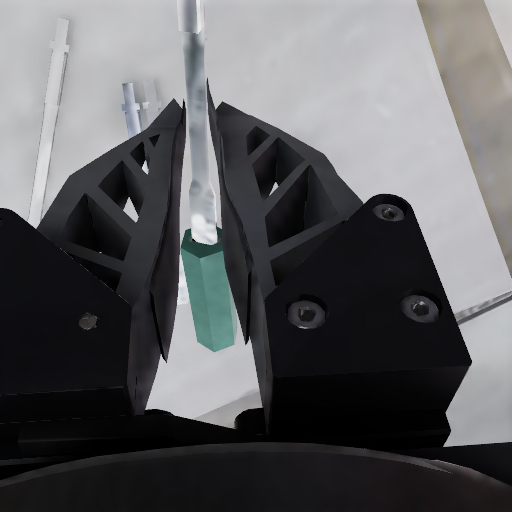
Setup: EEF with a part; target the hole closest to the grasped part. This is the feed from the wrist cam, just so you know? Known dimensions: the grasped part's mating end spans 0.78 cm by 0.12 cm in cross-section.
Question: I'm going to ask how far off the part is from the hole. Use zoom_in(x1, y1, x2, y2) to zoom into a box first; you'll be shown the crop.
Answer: zoom_in(160, 180, 280, 300)
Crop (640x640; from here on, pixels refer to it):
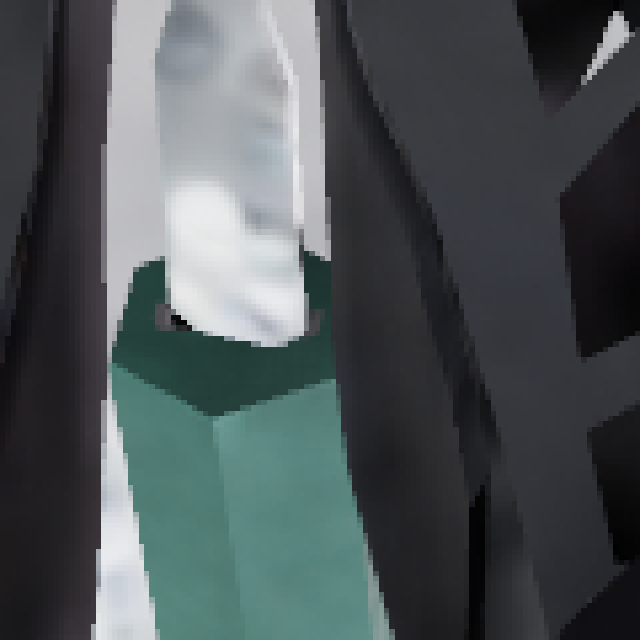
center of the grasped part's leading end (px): (237, 335)
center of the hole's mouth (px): (237, 319)
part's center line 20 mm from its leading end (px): (222, 60)
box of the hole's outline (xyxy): [166, 304, 310, 334]
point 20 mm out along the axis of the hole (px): (201, 57)
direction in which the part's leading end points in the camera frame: [-0.02, 0.70, 0.71]
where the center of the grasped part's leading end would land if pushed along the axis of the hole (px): (243, 373)
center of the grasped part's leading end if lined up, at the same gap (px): (232, 281)
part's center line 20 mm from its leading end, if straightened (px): (200, 66)
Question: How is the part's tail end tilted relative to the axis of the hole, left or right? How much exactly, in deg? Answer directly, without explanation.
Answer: right, 3 degrees
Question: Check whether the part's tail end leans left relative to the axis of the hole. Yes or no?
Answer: no
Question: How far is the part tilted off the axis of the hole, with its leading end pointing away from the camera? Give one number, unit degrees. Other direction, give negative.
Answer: -1
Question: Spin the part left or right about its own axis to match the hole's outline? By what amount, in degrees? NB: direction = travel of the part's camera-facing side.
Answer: right, 10 degrees
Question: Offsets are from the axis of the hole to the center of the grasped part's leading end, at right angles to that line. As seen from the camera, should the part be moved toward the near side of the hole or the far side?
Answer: far
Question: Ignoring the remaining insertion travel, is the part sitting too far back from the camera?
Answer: No.
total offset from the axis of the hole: 4.4 mm
